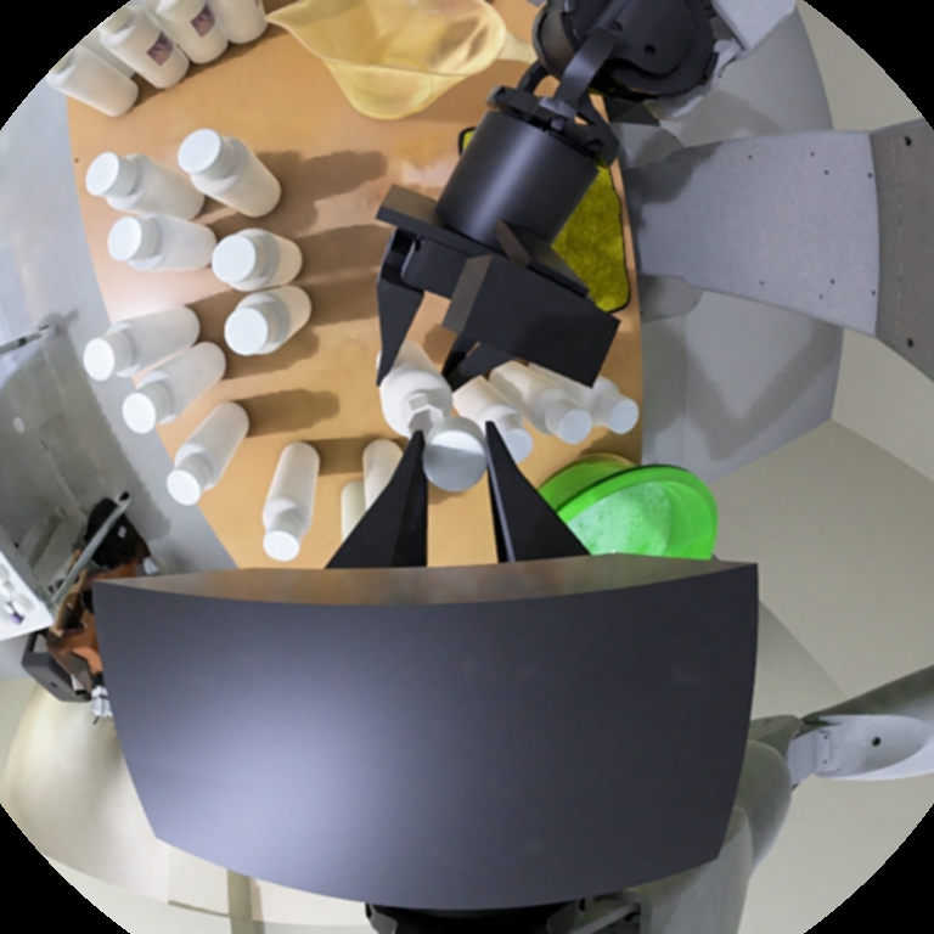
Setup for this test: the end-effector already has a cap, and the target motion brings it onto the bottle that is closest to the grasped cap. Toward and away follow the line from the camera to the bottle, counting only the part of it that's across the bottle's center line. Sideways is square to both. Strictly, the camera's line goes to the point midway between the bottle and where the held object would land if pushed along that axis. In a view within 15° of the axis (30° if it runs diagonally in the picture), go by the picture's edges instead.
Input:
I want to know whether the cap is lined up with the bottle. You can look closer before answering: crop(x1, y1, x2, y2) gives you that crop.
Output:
crop(340, 350, 510, 520)
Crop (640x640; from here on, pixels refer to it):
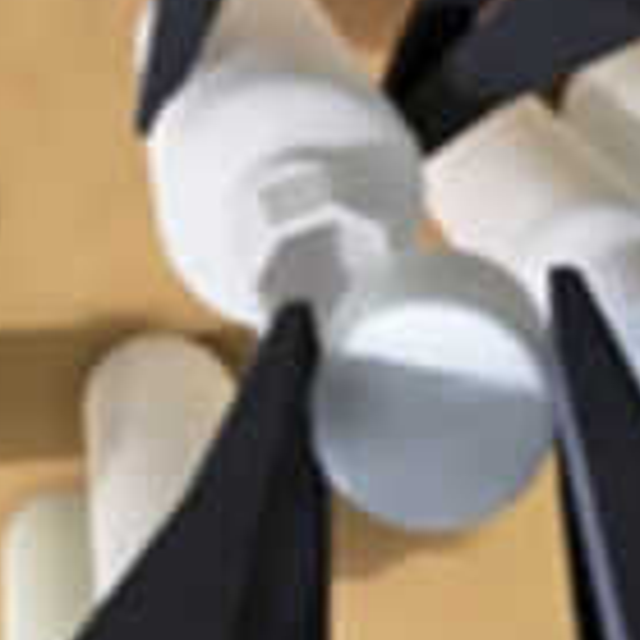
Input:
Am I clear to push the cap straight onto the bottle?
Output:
Not yet. Swing the cap's back end 11 degrees right and 12 degrees to the far side, pivoting on its leading end. Move the cap 8.0 mm left and 9.0 mm to the near side. Then slide it straight on.
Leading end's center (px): (438, 351)
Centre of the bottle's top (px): (329, 287)
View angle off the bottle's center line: 24 degrees
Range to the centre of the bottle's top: 17.4 cm
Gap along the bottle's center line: 9.2 mm
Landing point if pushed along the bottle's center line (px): (421, 320)
